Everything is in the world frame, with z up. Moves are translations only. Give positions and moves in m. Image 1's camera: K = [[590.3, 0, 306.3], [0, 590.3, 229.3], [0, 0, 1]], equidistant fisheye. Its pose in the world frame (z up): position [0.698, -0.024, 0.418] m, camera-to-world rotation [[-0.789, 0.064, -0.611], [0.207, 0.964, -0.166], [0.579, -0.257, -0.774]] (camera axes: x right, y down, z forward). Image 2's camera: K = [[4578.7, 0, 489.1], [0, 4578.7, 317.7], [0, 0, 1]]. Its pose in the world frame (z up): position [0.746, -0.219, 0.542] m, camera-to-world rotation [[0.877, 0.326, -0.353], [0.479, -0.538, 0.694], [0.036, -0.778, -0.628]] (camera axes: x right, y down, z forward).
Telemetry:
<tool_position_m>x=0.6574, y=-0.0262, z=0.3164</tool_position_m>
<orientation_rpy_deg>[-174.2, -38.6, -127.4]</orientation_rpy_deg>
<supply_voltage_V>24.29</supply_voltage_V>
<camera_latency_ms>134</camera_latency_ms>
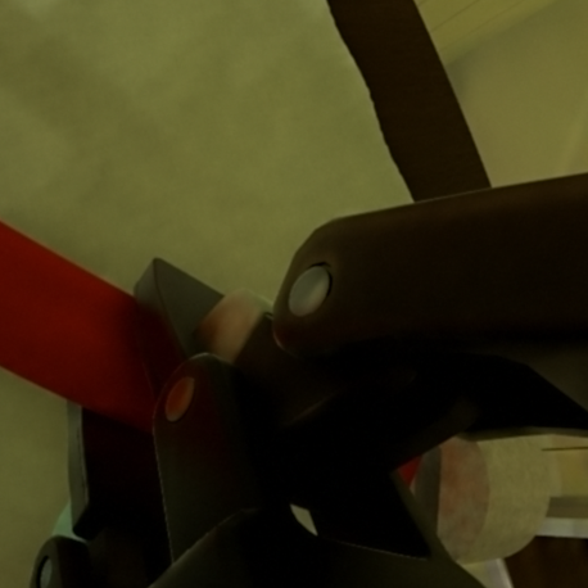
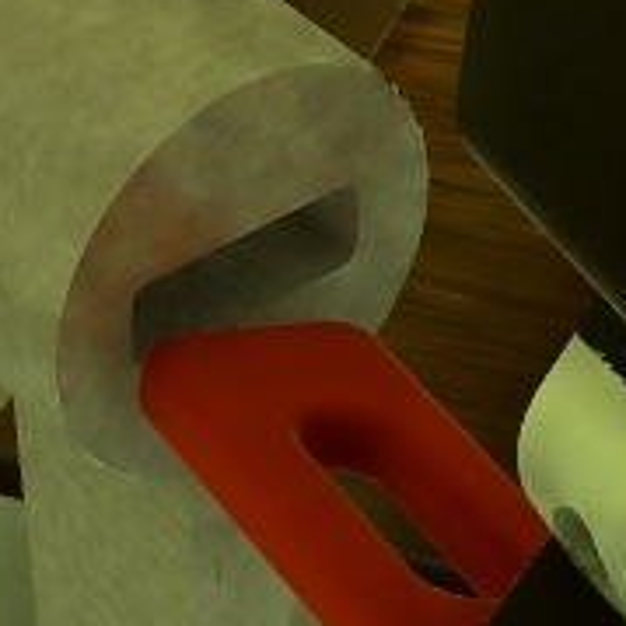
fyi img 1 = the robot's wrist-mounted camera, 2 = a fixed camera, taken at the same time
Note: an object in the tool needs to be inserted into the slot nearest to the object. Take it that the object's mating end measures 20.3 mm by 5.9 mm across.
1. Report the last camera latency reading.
134 ms

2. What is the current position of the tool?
x=0.6574, y=-0.0262, z=0.3164
